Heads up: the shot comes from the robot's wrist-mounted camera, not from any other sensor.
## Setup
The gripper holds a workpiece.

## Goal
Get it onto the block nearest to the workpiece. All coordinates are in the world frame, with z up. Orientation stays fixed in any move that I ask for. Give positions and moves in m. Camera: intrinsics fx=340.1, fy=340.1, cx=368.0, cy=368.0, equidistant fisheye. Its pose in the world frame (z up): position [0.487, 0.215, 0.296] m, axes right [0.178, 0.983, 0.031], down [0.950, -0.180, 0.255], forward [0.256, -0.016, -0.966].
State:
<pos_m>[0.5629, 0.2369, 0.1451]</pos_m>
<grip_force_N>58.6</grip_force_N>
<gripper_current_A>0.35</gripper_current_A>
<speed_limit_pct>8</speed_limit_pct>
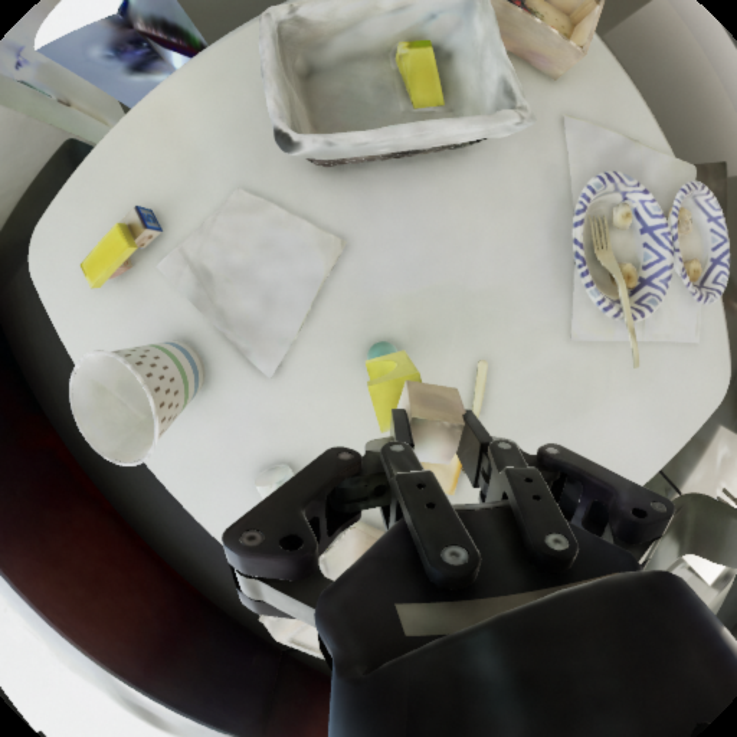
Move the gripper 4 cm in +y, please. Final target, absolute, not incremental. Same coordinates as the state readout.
[0.5629, 0.2769, 0.1451]

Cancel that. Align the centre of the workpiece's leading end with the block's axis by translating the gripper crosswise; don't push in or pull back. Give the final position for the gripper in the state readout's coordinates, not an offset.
[0.5629, 0.2246, 0.1451]
